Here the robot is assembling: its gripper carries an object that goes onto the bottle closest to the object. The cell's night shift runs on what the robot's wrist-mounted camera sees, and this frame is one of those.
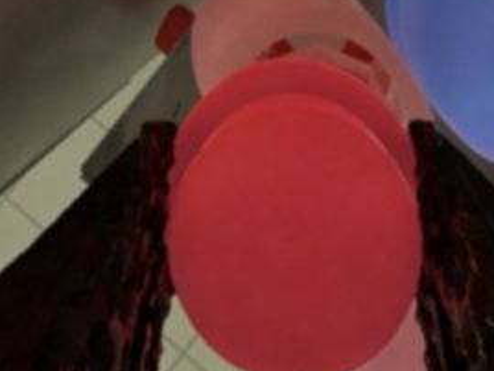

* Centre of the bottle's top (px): (317, 131)
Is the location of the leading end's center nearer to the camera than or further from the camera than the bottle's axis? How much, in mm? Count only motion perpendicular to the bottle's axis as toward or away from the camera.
0.3 mm nearer
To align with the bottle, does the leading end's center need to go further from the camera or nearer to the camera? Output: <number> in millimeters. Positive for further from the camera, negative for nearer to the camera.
0.3
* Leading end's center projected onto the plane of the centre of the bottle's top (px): (293, 130)
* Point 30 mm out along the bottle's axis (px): (324, 193)
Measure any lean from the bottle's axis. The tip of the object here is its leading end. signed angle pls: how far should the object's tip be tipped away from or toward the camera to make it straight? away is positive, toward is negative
-7.3°
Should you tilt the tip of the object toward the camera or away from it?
toward
